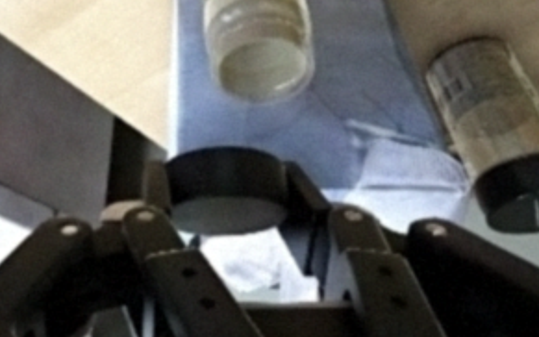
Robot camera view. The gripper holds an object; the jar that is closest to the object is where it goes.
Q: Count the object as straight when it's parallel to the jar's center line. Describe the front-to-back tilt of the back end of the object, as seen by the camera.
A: Leaning away from the camera
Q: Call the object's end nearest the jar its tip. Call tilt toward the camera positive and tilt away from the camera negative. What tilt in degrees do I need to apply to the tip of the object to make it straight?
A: -8°
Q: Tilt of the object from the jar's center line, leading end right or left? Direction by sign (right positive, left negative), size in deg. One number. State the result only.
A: 0
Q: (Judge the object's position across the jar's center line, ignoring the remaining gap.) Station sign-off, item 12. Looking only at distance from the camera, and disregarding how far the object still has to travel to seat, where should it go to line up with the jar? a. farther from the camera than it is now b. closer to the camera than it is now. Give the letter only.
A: b
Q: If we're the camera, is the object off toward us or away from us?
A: away from us
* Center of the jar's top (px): [262, 74]
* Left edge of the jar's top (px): [211, 80]
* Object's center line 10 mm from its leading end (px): [223, 201]
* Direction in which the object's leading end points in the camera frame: [0.01, -0.87, 0.49]
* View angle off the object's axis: 67 deg
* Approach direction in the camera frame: [0.03, -0.79, 0.61]
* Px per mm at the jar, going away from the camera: 1.9
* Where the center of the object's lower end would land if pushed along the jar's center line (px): [217, 94]
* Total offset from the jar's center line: 18.8 mm
